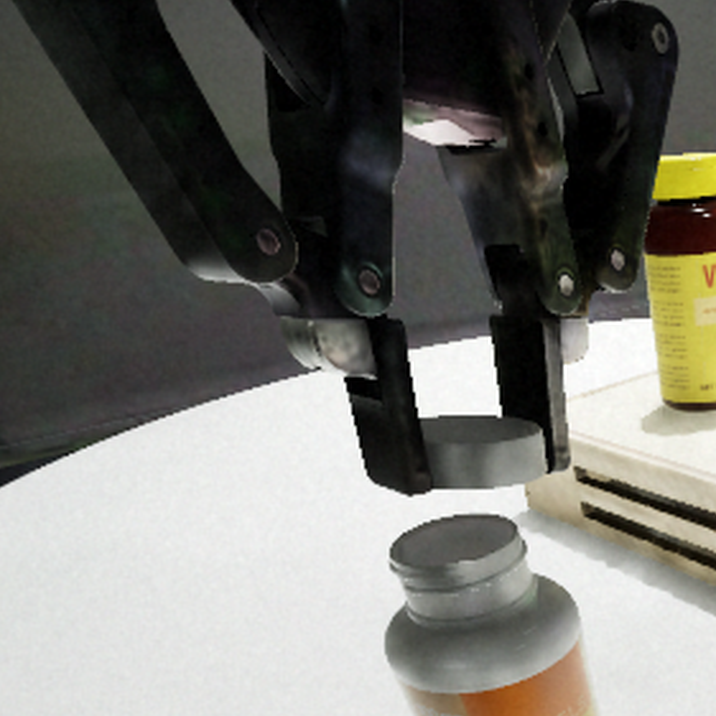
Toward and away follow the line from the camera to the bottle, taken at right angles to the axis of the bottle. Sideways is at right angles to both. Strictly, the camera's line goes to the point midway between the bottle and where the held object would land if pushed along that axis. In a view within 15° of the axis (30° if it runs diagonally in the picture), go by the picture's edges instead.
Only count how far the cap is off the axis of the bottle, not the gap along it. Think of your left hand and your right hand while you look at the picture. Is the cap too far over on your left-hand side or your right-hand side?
It's too far over on the right-hand side.

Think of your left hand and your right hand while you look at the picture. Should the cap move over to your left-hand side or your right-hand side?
It should move over to the left-hand side.

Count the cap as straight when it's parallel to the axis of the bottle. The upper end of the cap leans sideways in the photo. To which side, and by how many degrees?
Right, 8°

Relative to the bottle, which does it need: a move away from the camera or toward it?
toward

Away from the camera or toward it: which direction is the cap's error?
Away from the camera.

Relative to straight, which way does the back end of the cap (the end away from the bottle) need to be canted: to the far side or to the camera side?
Camera side

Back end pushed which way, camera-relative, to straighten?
Toward the camera.

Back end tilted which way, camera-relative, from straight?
Away from the camera.
